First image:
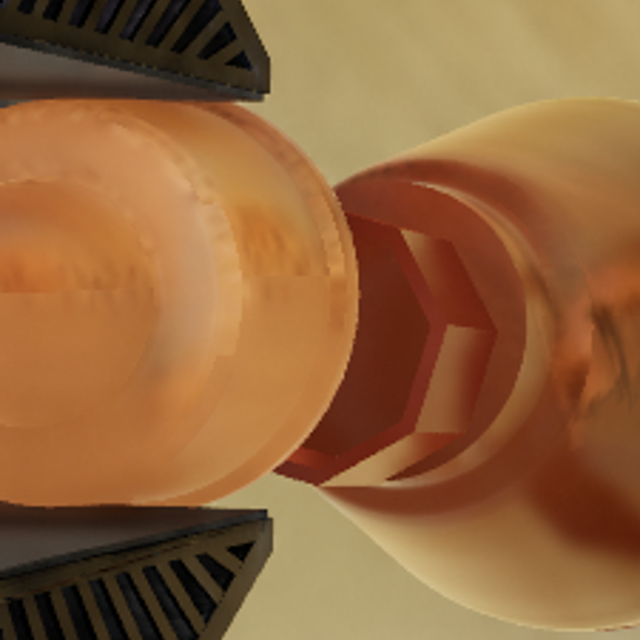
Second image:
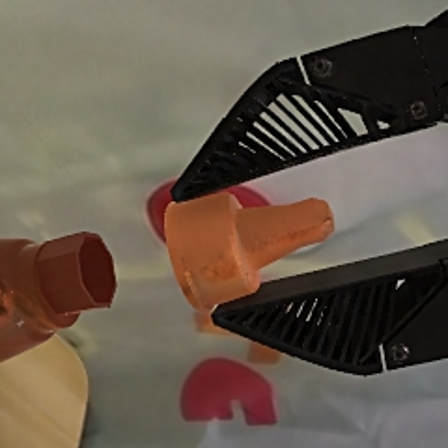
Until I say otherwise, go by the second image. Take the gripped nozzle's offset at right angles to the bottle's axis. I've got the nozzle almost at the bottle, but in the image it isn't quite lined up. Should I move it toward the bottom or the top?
top
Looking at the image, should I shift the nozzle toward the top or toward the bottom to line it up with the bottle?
Shift it toward the top of the image.
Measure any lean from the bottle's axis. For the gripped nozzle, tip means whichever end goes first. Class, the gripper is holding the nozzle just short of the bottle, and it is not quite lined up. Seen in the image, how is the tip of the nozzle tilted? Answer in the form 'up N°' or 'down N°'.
down 4°
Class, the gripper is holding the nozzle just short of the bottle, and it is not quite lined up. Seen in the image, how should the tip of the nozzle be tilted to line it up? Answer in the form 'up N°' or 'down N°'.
up 4°
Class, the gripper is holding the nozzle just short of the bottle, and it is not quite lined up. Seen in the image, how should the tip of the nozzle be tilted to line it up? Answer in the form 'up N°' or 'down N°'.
up 4°
